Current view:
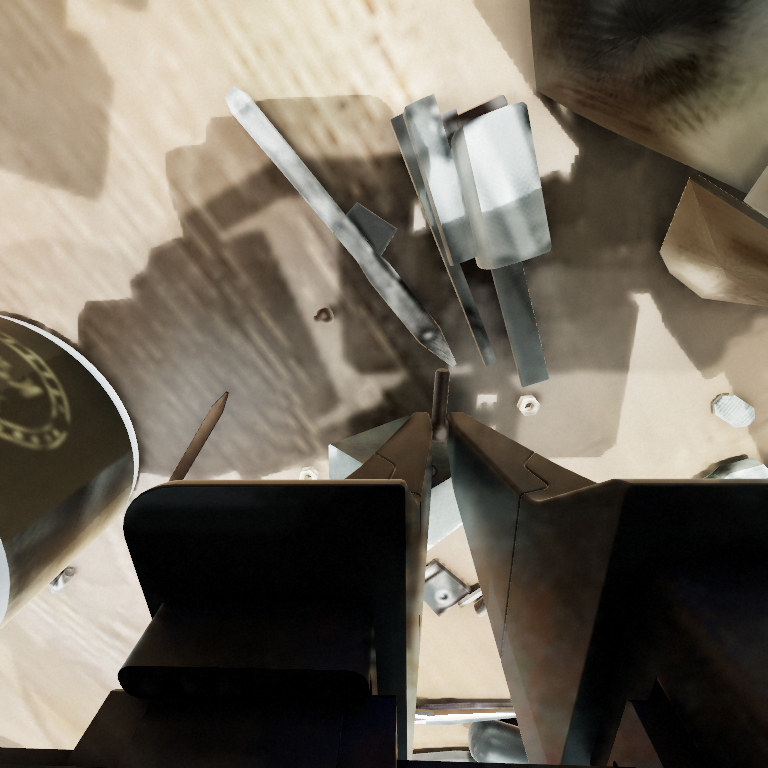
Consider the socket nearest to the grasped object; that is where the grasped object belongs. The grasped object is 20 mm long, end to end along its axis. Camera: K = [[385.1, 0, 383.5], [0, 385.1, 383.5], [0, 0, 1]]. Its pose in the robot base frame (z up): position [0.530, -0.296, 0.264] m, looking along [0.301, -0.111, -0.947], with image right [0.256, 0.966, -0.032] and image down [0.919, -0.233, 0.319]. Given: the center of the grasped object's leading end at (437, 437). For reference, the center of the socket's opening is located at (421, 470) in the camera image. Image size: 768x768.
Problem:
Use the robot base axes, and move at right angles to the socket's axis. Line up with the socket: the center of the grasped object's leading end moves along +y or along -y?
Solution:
-y

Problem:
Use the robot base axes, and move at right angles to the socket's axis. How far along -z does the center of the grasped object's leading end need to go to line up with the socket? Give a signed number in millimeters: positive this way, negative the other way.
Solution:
-3.4

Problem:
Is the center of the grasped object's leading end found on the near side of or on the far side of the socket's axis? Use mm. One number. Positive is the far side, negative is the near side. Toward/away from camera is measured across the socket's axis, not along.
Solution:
3.8

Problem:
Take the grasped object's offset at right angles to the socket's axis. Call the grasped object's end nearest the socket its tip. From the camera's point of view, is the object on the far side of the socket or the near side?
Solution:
The far side

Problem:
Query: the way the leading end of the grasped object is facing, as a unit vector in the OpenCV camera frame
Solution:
[-0.03, 0.94, 0.35]

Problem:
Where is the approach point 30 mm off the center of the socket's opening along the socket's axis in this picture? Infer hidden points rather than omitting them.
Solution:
(428, 368)

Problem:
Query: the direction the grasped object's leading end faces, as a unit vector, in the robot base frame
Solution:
[0.96, -0.28, -0.04]

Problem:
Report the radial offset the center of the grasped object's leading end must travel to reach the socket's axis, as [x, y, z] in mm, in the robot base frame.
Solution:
[-1.2, -3.9, 3.4]

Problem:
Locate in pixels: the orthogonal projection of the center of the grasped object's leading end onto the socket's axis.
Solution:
(423, 441)

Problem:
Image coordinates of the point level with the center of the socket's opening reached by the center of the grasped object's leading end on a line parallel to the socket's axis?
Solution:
(434, 464)
